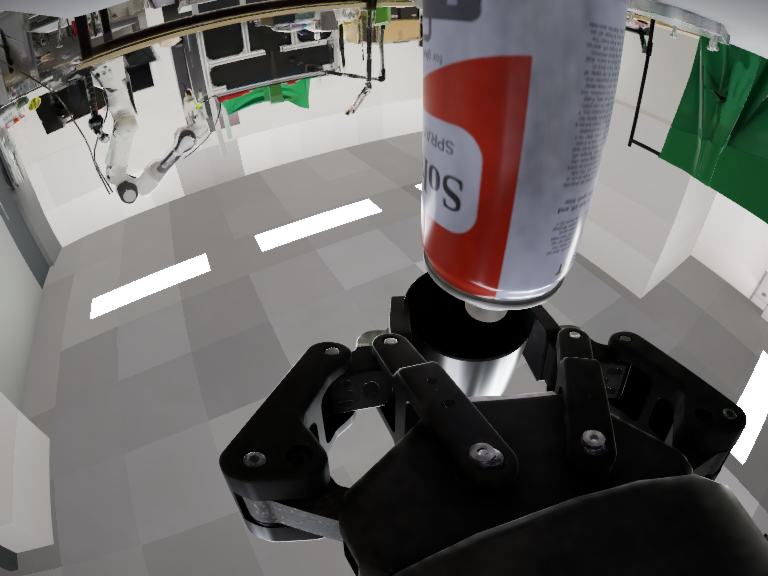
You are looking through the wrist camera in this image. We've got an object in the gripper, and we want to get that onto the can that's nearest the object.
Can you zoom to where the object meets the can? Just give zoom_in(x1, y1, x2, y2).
zoom_in(350, 240, 560, 450)
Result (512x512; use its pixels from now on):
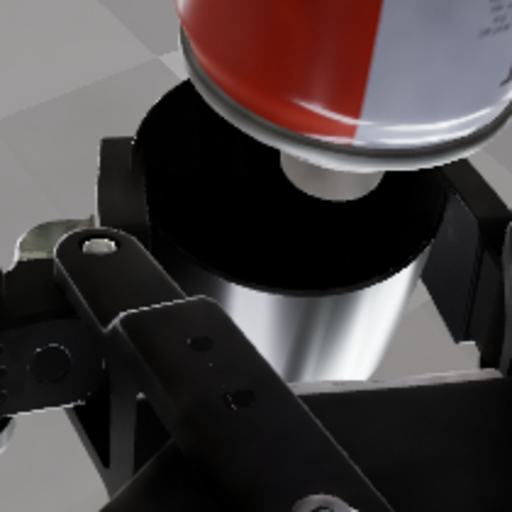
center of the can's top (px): (331, 165)
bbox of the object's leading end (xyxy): [130, 58, 448, 294]
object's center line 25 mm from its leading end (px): (273, 258)
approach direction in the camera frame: [-0.03, -0.75, -0.66]
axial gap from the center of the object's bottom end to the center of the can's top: 3.0 mm
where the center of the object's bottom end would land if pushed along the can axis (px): (293, 149)
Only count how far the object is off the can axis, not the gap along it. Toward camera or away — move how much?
2.0 mm toward the camera.
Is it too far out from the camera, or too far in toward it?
Too far out from the camera, 2.0 mm.
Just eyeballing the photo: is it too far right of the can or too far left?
It's too far left.
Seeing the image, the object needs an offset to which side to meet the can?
The right
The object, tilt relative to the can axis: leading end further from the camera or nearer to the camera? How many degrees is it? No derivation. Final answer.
nearer, 2°
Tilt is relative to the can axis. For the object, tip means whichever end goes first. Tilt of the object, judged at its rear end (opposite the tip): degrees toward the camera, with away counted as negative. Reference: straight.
-2°
